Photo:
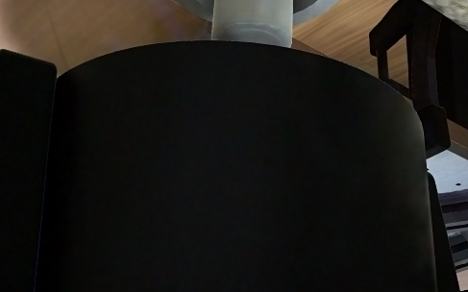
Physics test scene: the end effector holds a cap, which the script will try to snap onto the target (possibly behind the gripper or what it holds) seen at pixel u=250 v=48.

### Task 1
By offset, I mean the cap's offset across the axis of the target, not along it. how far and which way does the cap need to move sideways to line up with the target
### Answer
3 mm right
